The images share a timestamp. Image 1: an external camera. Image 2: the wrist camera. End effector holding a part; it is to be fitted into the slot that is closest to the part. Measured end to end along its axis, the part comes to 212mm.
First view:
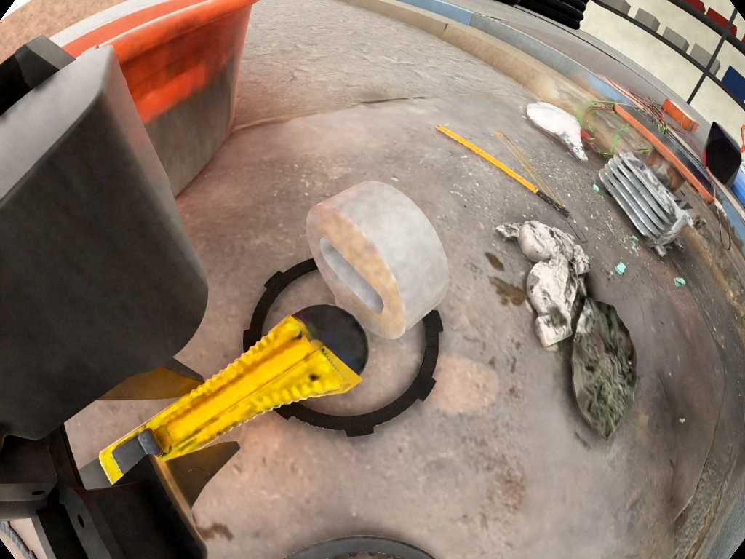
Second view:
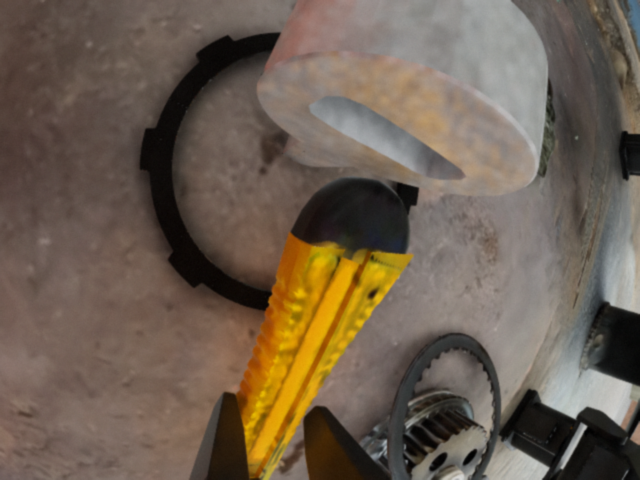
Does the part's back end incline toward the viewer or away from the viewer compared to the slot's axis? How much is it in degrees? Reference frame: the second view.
Away, 1 degree
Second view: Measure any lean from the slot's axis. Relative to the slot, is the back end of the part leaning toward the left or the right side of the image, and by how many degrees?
Toward the left side, 6 degrees
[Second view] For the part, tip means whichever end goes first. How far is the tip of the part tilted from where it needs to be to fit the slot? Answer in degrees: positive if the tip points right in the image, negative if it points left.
+6°
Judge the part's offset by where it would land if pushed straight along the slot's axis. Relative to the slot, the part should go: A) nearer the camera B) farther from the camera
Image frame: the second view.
A
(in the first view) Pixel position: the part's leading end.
(359, 324)
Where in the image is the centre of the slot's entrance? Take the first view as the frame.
(349, 276)
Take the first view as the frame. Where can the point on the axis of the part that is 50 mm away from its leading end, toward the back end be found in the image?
(270, 383)
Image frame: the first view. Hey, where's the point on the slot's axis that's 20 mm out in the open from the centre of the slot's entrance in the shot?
(312, 301)
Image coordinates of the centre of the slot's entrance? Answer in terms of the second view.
(392, 144)
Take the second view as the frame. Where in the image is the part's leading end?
(381, 184)
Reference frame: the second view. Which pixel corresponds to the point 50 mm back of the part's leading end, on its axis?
(315, 330)
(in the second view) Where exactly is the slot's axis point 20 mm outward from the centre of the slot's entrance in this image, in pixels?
(367, 223)
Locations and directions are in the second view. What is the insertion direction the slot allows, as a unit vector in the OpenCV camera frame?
[0.32, -0.95, 0.01]
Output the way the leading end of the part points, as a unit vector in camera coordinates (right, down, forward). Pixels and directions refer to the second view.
[0.41, -0.91, -0.02]
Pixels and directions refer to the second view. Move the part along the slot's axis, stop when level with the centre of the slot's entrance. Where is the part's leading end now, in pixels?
(385, 170)
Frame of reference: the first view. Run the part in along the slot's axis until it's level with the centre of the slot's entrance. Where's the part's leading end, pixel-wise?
(366, 318)
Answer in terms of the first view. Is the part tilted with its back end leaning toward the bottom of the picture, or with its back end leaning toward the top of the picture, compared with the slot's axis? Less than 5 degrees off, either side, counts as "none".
none
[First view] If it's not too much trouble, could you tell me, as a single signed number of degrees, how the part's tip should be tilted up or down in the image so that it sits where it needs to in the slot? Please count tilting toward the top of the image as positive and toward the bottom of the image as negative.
+2°
